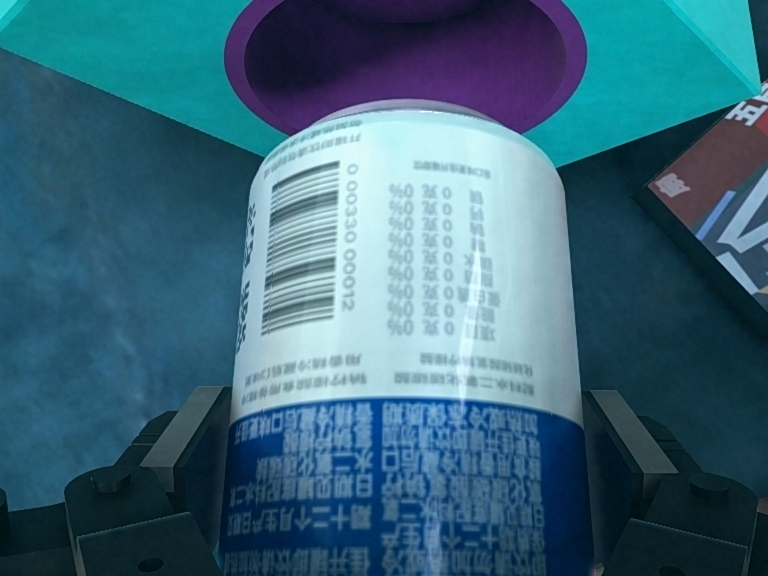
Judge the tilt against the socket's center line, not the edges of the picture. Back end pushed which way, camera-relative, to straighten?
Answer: Away from the camera.
